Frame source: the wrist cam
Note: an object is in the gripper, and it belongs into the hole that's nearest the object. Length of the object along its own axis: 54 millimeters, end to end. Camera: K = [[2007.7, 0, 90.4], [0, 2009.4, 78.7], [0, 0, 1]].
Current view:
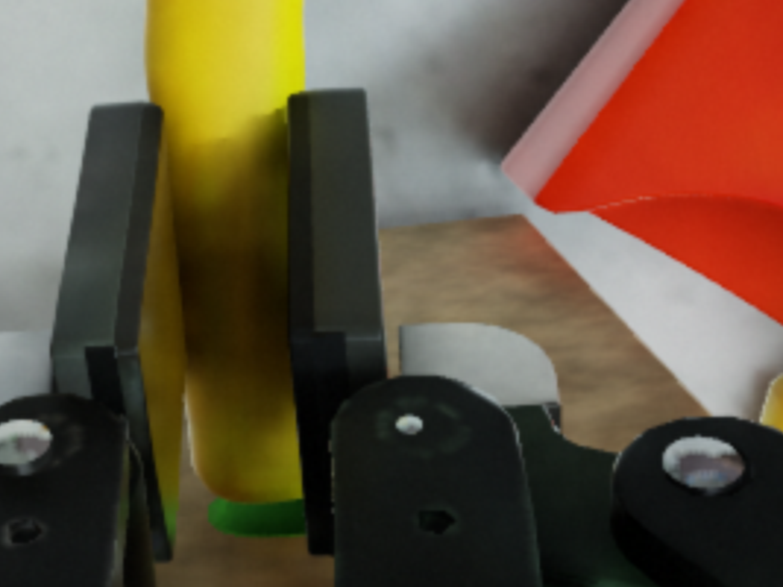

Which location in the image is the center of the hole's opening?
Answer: x=297, y=506

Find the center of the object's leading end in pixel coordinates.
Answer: x=270, y=486

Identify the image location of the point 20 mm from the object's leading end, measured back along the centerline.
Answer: x=251, y=275

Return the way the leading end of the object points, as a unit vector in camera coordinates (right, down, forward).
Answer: [0.10, 0.97, 0.22]

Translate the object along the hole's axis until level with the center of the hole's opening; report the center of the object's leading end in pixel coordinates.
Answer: x=272, y=511

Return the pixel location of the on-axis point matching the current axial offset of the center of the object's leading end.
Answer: x=295, y=482

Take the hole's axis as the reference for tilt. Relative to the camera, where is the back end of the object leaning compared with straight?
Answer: Toward the camera

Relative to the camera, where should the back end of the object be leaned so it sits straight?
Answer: Away from the camera
